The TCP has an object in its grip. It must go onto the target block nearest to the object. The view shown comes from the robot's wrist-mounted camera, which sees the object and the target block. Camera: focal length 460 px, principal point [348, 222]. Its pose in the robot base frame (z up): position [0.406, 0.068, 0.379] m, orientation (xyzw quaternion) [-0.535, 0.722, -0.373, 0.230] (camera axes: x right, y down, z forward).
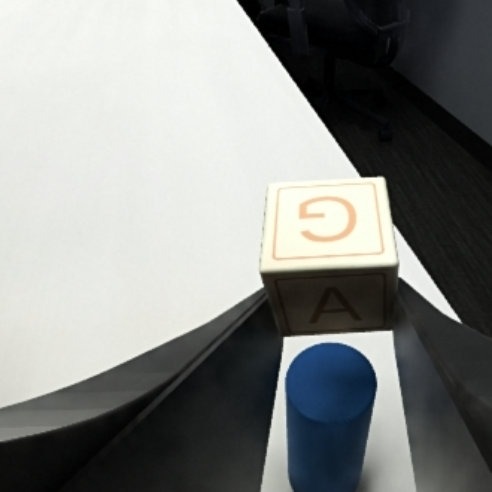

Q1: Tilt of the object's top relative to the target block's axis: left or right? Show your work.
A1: Bottom at [335, 290]
20 mm back along its center line: [332, 244]
If it were straight, that would be at [339, 234]
The difference has a component of 6.6 px left
At about 4.08 px/mm, that's 6.6 / 4.08 = 1.6 mm
Its top leans asin(1.6 / 20) = 5° that way, so its bottom points right
Answer: left

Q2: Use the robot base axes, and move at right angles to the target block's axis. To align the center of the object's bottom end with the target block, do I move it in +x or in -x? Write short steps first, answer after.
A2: Move right ≈ 0.6 mm, along [-0.35, -0.94, 0.00]
Move away from the camera ≈ -6.0 mm, along [0.94, -0.35, 0.00]
x: 0.6 × -0.35 + -6.0 × 0.94 = -5.8 mm
Answer: -x

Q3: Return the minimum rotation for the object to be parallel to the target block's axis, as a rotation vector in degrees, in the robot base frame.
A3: [8, 8, 0]

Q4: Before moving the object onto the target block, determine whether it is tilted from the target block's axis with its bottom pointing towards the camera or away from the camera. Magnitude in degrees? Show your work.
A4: Bottom at [335, 290]
20 mm back along its center line: [332, 244]
If it were straight, that would be at [339, 234]
The difference has a component of 9.0 px towards the camera
At about 2.63 px/mm, that's 9.0 / 2.63 = 3.4 mm
Its top leans asin(3.4 / 20) = 10° that way, so its bottom points away from the camera
Answer: 10° away

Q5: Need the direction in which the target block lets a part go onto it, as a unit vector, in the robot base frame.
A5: [0.00, 0.00, -1.00]

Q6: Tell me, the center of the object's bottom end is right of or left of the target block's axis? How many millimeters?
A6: 0.6 mm left

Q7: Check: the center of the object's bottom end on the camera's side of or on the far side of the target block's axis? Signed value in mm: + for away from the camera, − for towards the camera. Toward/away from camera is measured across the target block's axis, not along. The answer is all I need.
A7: 6.0

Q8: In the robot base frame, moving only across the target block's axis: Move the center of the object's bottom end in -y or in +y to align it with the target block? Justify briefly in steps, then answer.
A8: Move right ≈ 0.6 mm, along [-0.35, -0.94, 0.00]
Move away from the camera ≈ -6.0 mm, along [0.94, -0.35, 0.00]
y: 0.6 × -0.94 + -6.0 × -0.35 = 1.5 mm
Answer: +y

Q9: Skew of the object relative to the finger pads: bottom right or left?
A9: left

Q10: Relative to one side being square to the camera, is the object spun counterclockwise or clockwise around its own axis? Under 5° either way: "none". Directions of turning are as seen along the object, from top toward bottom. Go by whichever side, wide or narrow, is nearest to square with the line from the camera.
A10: none
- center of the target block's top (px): [331, 379]
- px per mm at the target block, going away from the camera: 2.9
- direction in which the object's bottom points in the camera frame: [0.02, 0.67, 0.74]
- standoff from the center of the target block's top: 32.9 mm
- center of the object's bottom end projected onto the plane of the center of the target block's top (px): [330, 362]
